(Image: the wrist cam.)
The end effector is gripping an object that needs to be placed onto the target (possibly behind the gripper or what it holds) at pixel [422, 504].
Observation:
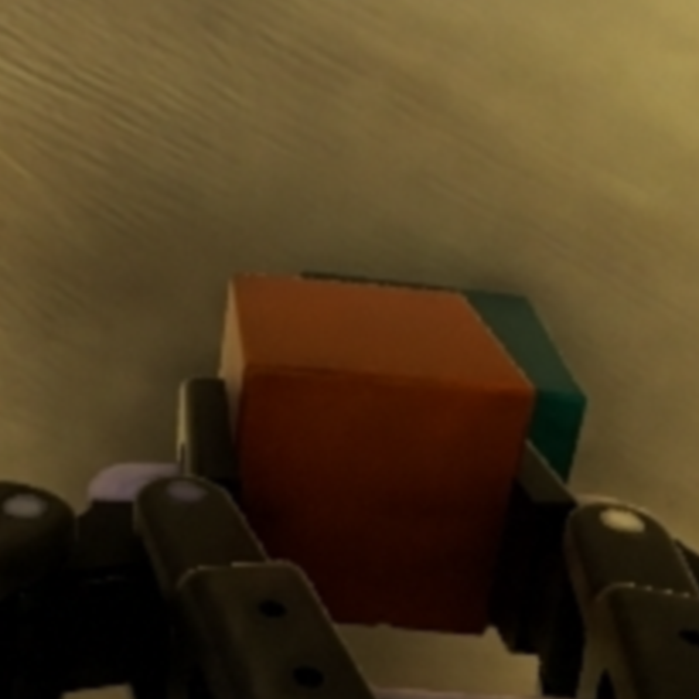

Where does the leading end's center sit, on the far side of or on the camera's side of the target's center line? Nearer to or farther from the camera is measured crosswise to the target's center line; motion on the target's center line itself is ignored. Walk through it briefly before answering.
Leading end at (331, 387), target at (422, 504)
Gap along the axis ≈ 4.7 mm
Pushed straight on, it lands at (330, 375)
Its miss has a component of 140.8 px towards the camera
Scale that way ≈ 4.97 px/mm
Offset = 140.8 / 4.97 = 28.3 mm
=> camera's side
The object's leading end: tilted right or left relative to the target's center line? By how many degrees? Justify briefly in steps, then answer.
Leading end at (331, 387)
30 mm back along its center line: (358, 471)
If it were straight, that would be at (339, 477)
The difference has a component of 19.6 px right
At about 6.96 px/mm, that's 19.6 / 6.96 = 2.8 mm
Its rear end leans asin(2.8 / 30) = 5° that way, so its leading end points left
=> left, 5 deg
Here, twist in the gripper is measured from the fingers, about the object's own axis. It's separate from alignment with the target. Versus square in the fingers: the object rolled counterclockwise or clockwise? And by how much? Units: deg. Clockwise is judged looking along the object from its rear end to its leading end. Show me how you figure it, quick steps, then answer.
Across its leading end, its midline runs from (218, 376) to (443, 396)
Square in the fingers, that would run from (218, 378) to (443, 395)
So it's rolled about 1° clockwise
=> clockwise, 1 deg
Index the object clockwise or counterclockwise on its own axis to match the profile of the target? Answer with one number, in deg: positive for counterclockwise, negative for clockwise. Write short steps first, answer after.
Across its leading end, its midline runs from (218, 376) to (443, 396)
Matched to the target, that would run from (218, 377) to (443, 396)
So it's rolled about 0°
=> 0
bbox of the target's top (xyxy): [269, 363, 591, 636]
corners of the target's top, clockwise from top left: (303, 363), (591, 398), (533, 636), (269, 600)
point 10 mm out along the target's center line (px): (429, 535)
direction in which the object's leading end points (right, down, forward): [0.00, -0.29, 0.96]
